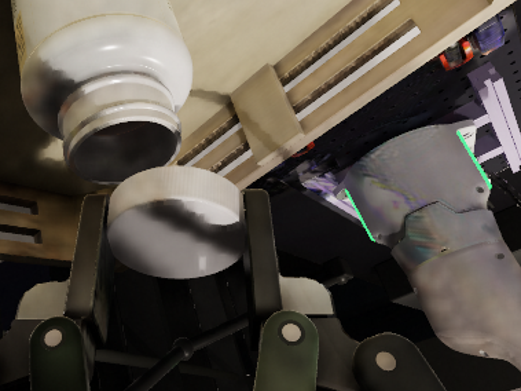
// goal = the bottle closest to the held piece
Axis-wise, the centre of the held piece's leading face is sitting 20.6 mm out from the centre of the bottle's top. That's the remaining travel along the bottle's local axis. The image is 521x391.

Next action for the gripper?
Swing the held piece's rear end 14° right and 11° away from the camera, pivoting on its leading end. Shift the held piece 10 mm left and 6 mm towards the camera. Then guide it straight on.
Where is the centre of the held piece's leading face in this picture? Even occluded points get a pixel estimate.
[177, 211]
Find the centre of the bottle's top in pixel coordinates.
[126, 154]
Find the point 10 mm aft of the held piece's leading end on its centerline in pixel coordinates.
[177, 240]
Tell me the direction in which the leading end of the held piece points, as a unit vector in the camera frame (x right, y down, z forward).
[0.02, -0.74, 0.67]
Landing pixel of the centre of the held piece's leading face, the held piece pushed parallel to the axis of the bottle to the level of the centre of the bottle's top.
[161, 155]
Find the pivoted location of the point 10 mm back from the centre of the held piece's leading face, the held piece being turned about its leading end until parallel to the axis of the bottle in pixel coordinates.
[186, 241]
